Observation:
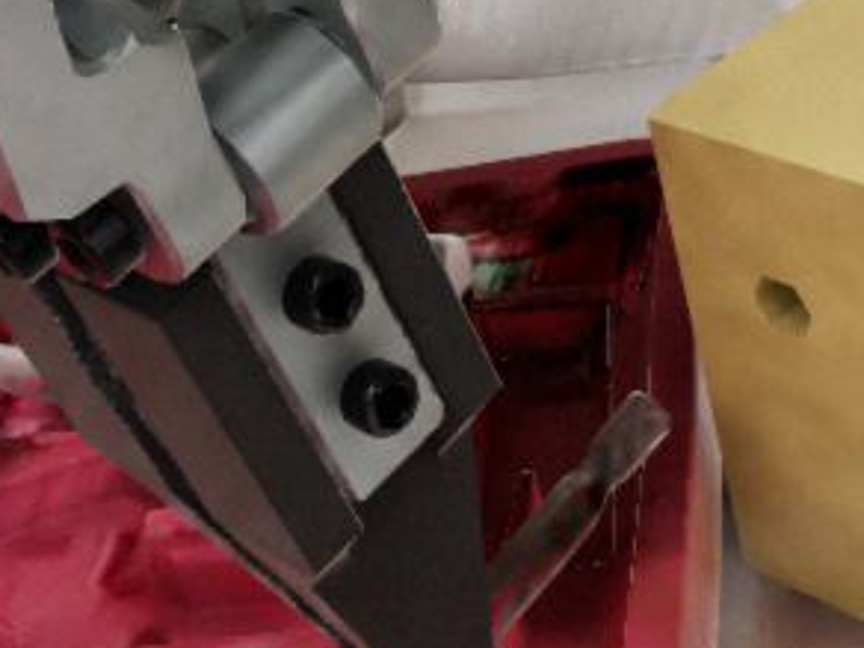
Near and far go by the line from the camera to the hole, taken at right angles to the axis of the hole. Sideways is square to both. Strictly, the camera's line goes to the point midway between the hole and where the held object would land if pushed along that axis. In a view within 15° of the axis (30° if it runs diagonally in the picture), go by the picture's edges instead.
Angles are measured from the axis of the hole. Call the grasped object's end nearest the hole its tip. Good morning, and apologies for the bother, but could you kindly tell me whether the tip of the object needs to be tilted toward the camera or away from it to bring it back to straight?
Away
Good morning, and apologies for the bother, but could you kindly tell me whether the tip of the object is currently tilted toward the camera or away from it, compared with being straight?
Toward
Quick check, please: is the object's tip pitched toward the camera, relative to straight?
Yes
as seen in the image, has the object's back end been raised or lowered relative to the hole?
it's been lowered.
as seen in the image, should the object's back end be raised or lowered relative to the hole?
it should be raised.
